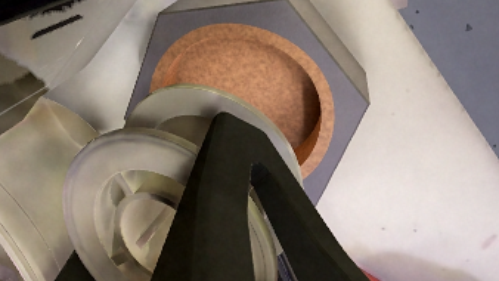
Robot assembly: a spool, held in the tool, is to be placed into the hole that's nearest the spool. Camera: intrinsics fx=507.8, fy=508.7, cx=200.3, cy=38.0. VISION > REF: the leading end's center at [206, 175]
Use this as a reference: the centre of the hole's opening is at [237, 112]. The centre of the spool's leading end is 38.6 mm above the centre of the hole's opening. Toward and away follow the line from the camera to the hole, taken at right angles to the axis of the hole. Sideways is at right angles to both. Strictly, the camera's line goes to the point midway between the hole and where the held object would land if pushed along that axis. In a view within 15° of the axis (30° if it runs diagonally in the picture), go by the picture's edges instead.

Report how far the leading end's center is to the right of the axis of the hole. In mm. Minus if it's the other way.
-0.5
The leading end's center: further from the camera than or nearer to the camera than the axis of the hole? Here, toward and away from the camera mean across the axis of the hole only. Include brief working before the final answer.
Leading end at [206, 175], hole at [237, 112]
Gap along the axis ≈ 38.6 mm
Pushed straight in, it lands at [232, 120]
Its miss has a component of 9.7 px further from the camera
Scale that way ≈ 2.48 px/mm
Offset = 9.7 / 2.48 = 3.9 mm
Final answer: further
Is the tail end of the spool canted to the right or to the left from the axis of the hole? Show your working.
Leading end at [206, 175]
30 mm back along its center line: [155, 235]
If it were straight, that would be at [175, 241]
The difference has a component of 20.2 px to the left
At about 4.19 px/mm, that's 20.2 / 4.19 = 4.8 mm
Its tail end leans asin(4.8 / 30) = 9° that way, so its leading end points to the right
Final answer: left
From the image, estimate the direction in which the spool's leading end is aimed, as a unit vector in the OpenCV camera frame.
[0.42, -0.25, 0.87]
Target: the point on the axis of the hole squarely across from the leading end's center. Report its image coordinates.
[212, 166]
